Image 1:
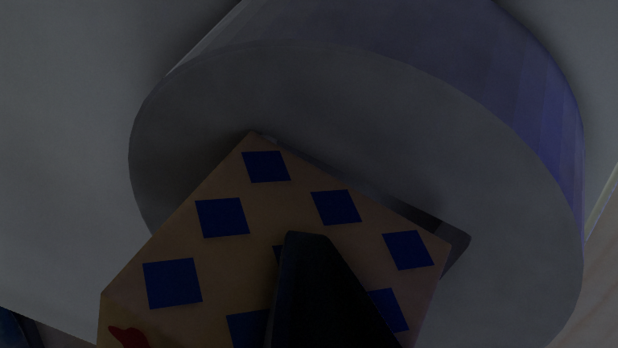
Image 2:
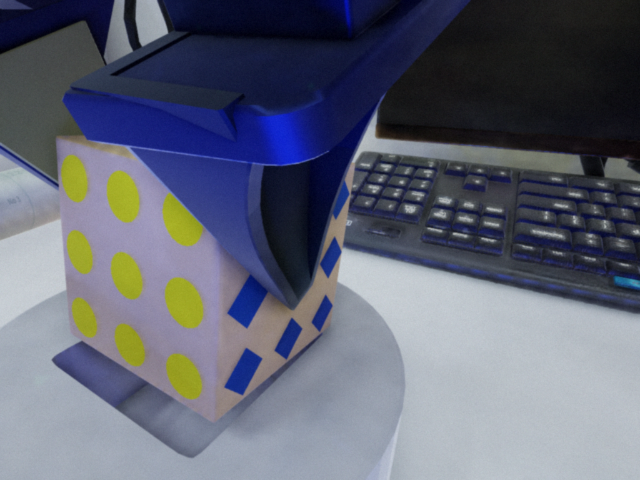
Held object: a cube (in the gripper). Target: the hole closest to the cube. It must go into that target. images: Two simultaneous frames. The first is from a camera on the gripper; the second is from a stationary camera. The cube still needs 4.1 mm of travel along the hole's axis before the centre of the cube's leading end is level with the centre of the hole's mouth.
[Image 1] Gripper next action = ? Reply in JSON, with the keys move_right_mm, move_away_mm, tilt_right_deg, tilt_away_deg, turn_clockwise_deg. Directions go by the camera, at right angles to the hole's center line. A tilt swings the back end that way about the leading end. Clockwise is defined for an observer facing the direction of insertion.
{"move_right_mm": 3.0, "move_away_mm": 3.2, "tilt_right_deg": 6, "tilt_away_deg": 1, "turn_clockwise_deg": 1}

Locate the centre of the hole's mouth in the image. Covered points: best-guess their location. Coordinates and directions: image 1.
(329, 249)

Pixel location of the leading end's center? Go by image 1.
(318, 249)

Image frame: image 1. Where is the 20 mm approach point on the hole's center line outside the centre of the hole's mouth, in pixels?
(305, 304)

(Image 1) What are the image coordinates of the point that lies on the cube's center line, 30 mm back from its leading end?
(266, 332)

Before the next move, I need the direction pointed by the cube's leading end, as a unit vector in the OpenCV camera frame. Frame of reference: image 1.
[0.42, -0.57, 0.70]

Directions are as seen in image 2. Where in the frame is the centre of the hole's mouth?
(198, 343)

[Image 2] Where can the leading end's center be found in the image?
(211, 331)

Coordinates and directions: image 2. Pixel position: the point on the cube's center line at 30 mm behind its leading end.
(215, 243)

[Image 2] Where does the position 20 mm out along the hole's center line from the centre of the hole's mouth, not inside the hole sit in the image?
(193, 289)

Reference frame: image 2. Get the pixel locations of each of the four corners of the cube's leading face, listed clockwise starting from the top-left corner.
(69, 336), (210, 277), (330, 327), (212, 429)

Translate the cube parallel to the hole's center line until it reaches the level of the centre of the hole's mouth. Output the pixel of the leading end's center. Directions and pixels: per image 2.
(212, 342)

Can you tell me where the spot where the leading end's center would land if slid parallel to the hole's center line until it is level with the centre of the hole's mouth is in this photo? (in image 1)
(323, 238)

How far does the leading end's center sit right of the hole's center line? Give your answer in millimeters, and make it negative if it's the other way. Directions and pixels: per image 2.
+4.4
